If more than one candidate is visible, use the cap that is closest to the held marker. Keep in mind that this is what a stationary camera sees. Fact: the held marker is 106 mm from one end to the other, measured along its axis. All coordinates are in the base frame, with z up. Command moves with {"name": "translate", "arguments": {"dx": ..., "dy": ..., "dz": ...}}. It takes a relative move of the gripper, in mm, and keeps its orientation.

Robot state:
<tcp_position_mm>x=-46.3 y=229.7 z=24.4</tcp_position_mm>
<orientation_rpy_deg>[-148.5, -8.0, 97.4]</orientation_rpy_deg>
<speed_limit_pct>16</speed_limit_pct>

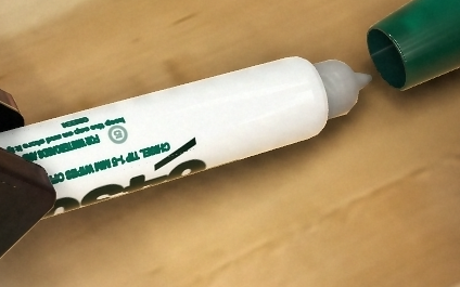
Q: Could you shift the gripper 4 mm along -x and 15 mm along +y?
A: {"name": "translate", "arguments": {"dx": -4.0, "dy": 15.0, "dz": 0.0}}
